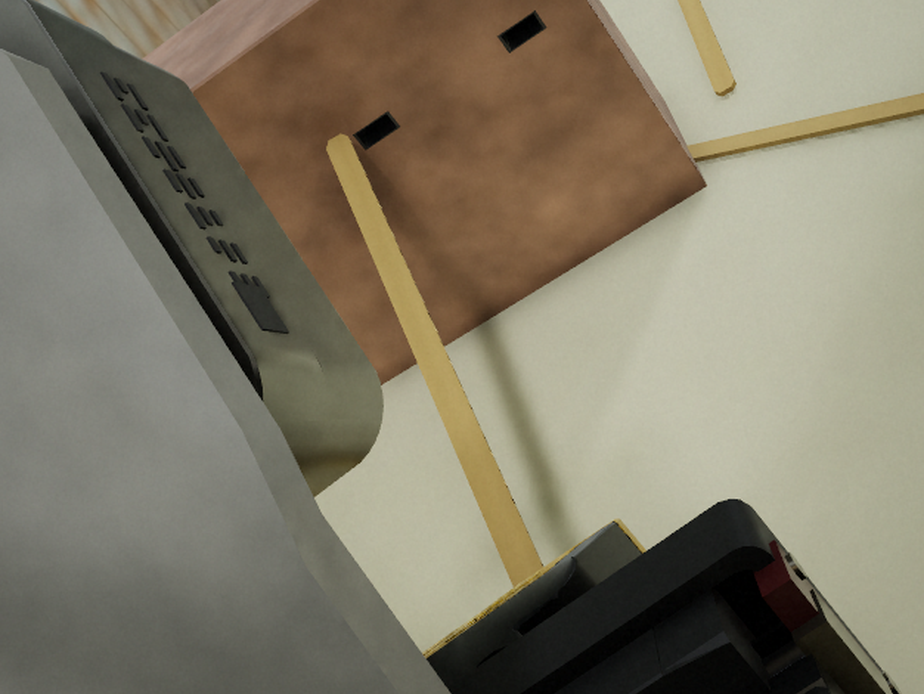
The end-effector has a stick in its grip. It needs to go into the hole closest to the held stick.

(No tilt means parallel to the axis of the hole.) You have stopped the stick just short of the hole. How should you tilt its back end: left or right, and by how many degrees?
Left, 14°
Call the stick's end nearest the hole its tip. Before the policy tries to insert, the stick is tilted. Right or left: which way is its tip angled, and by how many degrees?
Left, 14 degrees
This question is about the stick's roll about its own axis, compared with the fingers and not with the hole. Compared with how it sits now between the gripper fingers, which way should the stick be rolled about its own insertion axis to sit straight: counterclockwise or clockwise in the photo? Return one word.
counterclockwise
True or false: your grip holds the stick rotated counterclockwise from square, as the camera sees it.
False
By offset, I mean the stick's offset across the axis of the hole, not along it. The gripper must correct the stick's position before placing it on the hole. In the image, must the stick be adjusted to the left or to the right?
To the right
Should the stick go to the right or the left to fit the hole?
It should go to the right.
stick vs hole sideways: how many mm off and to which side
8.9 mm, left
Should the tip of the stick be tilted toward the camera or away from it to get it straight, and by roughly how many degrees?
Away from the camera, 10°
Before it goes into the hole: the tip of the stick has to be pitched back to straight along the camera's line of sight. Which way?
Away from the lens
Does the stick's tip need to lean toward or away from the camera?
It needs to lean away from the camera.
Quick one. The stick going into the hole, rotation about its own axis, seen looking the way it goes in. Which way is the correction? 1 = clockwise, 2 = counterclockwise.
2
